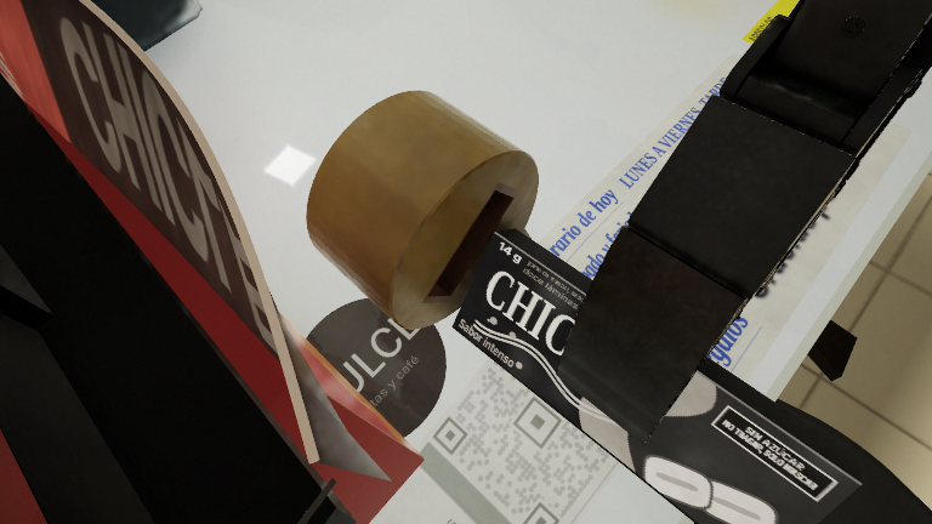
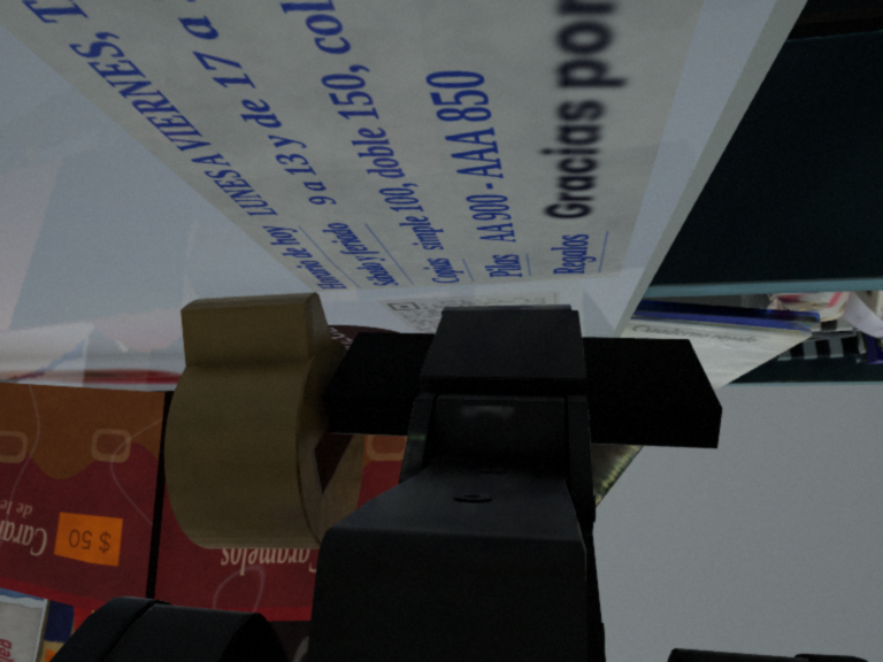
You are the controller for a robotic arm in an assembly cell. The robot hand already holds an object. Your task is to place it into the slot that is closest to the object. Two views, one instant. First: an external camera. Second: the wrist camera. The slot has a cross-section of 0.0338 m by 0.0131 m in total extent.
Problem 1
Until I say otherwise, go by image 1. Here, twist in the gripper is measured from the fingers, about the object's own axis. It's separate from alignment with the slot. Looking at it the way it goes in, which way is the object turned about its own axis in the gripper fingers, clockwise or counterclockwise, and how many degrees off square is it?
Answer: 9° counterclockwise
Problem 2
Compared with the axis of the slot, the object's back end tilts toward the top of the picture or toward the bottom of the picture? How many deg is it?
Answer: up, 2°
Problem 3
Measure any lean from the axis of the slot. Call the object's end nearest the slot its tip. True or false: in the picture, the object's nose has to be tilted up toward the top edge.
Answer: True
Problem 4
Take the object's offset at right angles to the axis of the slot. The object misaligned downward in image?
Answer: Yes
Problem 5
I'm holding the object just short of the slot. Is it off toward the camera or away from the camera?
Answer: It's off away from the camera.
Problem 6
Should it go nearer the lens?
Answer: Yes
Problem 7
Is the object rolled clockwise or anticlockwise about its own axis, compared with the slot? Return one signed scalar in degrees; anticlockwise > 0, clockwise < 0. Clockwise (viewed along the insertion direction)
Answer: 11
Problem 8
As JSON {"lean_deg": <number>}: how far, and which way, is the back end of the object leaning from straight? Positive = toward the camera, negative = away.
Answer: {"lean_deg": 3}
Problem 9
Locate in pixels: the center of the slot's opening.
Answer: (471, 246)
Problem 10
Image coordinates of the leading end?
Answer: (481, 276)
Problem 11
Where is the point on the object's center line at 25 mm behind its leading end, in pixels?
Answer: (547, 325)
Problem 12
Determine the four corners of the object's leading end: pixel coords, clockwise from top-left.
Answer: (493, 230), (515, 228), (471, 317), (448, 324)
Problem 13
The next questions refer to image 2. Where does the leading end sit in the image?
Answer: (343, 379)
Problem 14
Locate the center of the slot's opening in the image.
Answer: (336, 439)
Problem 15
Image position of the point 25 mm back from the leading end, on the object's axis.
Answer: (429, 381)
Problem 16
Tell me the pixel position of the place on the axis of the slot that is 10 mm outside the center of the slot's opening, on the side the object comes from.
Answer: (371, 438)
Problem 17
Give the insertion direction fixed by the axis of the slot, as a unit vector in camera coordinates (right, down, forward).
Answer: [-0.99, 0.05, 0.14]
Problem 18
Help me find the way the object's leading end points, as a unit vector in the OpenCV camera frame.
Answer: [-0.99, -0.01, 0.17]
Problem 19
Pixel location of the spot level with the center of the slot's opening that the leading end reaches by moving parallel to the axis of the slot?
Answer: (337, 379)
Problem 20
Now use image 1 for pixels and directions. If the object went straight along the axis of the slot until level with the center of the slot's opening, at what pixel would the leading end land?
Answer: (477, 273)
